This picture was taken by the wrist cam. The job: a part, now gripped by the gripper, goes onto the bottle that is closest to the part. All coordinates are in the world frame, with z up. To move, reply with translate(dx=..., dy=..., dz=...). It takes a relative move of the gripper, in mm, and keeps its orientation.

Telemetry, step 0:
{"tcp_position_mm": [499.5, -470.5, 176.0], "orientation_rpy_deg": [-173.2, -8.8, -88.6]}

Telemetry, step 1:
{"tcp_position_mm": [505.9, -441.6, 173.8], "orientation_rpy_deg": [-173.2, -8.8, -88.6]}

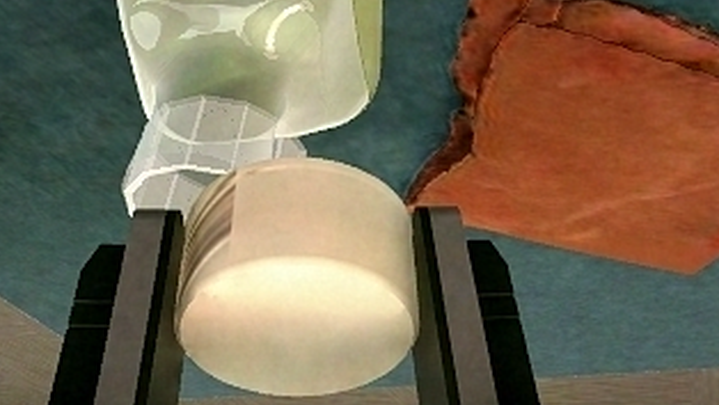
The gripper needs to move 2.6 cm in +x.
translate(dx=26.0, dy=0.0, dz=0.0)

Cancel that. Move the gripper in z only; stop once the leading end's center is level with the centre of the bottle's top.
translate(dx=0.0, dy=0.0, dz=-10.1)

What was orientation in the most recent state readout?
[-173.2, -8.8, -88.6]
